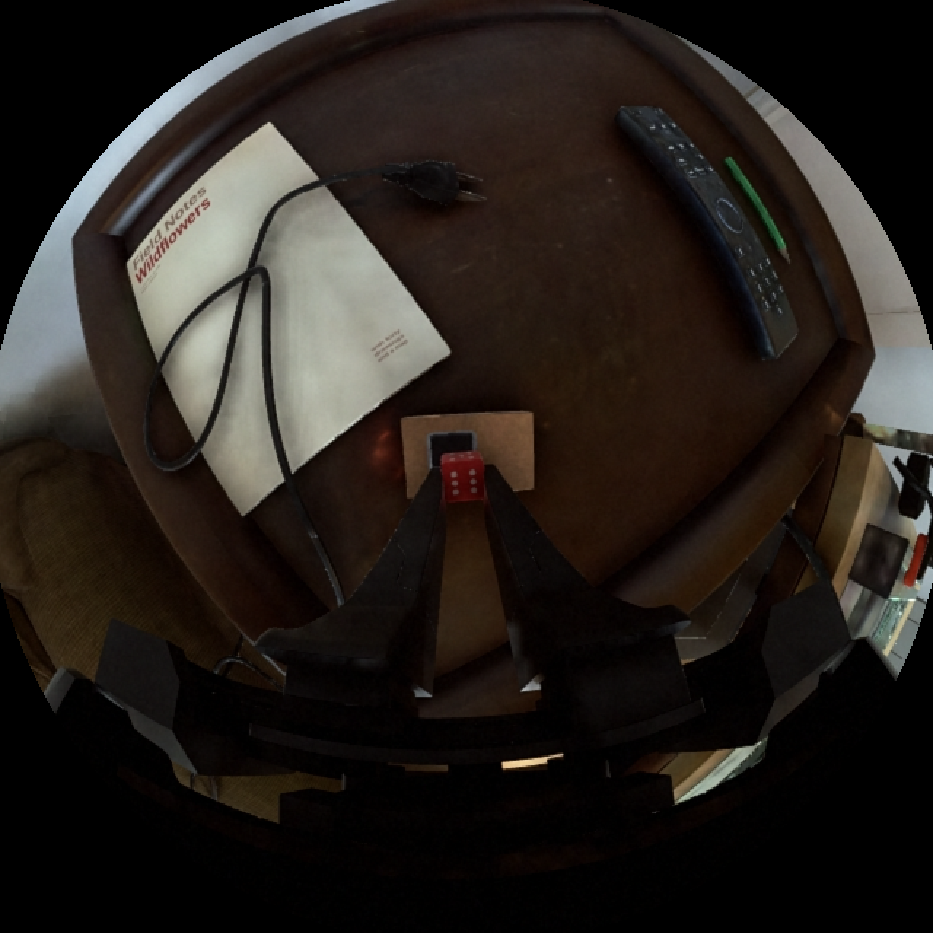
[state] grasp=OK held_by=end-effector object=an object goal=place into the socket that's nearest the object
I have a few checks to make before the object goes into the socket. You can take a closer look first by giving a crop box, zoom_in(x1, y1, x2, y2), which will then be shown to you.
zoom_in(370, 400, 520, 550)
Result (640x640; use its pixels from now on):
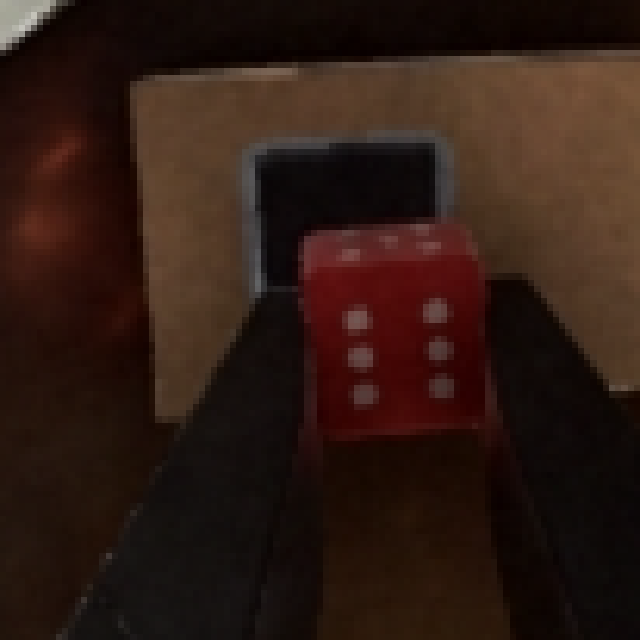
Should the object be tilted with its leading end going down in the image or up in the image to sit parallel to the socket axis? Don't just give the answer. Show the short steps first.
Leading end at [390, 302]
10 mm back along its center line: [396, 337]
If it were straight, that would be at [396, 328]
The difference has a component of 10.0 px down in the image
At about 12.36 px/mm, that's 10.0 / 12.36 = 0.8 mm
Its rear end leans asin(0.8 / 10) = 5° that way, so its leading end points up in the image
=> down
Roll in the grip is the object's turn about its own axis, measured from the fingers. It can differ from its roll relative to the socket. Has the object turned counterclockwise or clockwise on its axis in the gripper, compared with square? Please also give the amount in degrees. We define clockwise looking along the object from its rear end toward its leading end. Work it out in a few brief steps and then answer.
Across its leading end, its midline runs from [308, 310] to [471, 294]
Square in the fingers, that would run from [308, 307] to [471, 296]
So it's rolled about 2° counterclockwise
=> counterclockwise, 2 degrees
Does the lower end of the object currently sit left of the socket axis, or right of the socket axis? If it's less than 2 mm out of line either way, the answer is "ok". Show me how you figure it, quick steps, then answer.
Leading end at [390, 302], socket at [350, 241]
Gap along the axis ≈ 1.7 mm
Pushed straight in, it lands at [389, 298]
Its miss has a component of 38.0 px right
Scale that way ≈ 11.56 px/mm
Offset = 38.0 / 11.56 = 3.3 mm
=> right
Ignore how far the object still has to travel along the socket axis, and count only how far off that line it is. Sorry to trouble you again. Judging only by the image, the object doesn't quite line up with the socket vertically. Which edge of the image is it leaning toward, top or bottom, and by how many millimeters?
Bottom, 5.0 mm
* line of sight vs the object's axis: 17 degrees
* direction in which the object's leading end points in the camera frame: [-0.07, -0.27, 0.96]
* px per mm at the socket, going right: 11.6
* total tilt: 5 degrees
